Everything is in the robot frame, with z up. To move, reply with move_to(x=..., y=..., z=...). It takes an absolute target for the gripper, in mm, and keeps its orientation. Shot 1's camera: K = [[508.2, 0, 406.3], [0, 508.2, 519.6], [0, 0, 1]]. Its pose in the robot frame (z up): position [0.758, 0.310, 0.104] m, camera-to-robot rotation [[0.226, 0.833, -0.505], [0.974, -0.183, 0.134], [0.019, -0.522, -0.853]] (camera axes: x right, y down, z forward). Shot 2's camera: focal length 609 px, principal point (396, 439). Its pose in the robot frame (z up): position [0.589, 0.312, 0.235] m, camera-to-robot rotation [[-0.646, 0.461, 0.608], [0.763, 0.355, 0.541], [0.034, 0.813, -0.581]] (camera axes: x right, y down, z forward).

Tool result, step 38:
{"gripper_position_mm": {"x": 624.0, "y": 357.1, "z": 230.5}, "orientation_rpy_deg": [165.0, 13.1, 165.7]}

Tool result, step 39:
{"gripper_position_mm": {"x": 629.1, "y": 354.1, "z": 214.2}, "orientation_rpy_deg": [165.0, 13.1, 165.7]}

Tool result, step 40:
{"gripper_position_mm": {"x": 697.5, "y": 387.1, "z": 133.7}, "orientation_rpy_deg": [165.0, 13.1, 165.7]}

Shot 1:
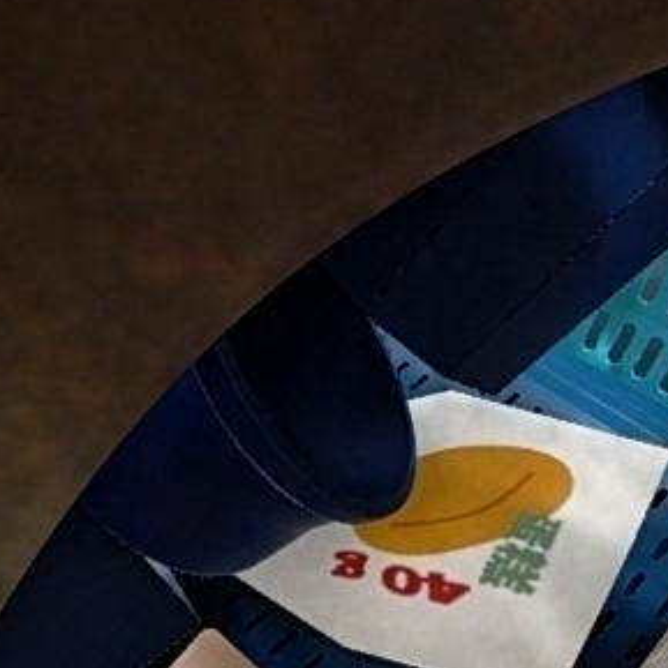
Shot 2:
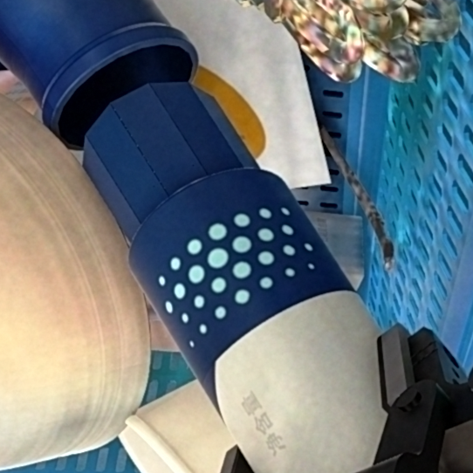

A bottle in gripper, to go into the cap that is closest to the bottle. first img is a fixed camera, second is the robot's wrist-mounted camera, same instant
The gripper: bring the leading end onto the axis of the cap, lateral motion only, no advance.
move_to(x=700.9, y=389.6, z=129.1)

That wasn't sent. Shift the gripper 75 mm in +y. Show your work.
Now at {"x": 697.5, "y": 387.1, "z": 133.7}
Move by {"x": 0.0, "y": 75.0, "z": 0.0}
x: 697.5 + 0.0 = 697.5
y: 387.1 + 75.0 = 462.1
z: 133.7 + 0.0 = 133.7
=> move_to(x=697.5, y=462.1, z=133.7)
